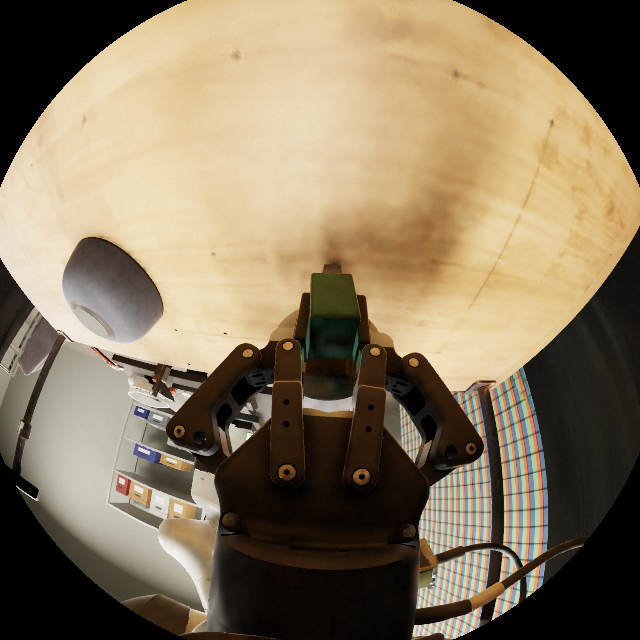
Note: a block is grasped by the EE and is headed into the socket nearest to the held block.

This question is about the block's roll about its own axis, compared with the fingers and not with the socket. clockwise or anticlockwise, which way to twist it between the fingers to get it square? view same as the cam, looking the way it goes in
clockwise
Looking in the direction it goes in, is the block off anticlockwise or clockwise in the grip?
anticlockwise
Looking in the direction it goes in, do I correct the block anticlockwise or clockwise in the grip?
clockwise
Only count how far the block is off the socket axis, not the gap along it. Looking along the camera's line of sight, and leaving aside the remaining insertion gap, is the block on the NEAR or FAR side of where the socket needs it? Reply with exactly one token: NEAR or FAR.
FAR
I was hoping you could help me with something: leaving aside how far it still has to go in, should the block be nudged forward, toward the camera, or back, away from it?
forward
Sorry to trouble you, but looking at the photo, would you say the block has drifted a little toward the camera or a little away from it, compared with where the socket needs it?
away
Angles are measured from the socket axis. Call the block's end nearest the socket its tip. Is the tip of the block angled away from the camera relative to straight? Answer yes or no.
no
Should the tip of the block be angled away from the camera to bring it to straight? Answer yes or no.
yes
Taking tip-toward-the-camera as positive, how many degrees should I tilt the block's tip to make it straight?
-5 degrees
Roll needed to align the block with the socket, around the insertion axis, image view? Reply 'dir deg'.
cw 5
